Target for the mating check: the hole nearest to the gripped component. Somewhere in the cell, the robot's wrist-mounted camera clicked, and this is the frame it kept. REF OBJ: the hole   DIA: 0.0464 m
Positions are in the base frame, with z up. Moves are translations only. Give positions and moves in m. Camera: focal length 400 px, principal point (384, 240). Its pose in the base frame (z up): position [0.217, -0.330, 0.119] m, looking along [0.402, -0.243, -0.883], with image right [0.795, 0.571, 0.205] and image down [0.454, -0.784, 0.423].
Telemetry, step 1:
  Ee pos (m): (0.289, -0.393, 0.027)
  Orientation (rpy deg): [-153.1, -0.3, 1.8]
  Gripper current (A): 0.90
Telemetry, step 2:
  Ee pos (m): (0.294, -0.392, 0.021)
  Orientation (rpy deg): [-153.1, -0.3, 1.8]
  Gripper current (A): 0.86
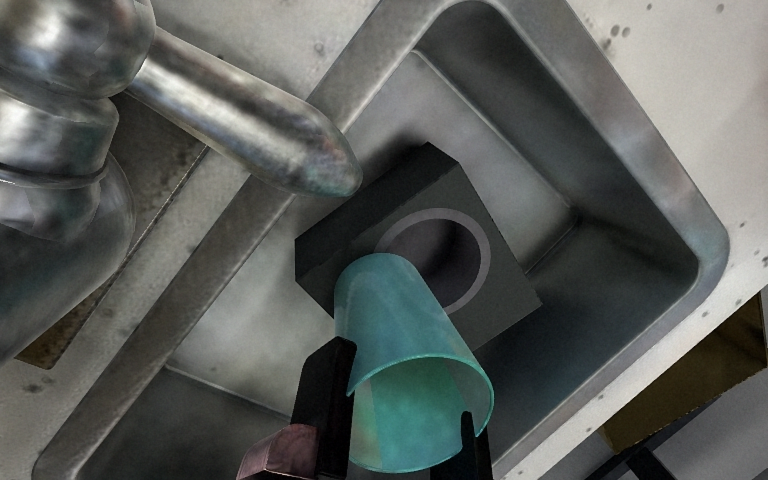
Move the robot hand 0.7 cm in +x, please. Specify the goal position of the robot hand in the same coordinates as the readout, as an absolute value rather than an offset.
(0.301, -0.392, 0.021)

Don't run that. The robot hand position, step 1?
(0.289, -0.393, 0.027)

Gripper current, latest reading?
0.86 A
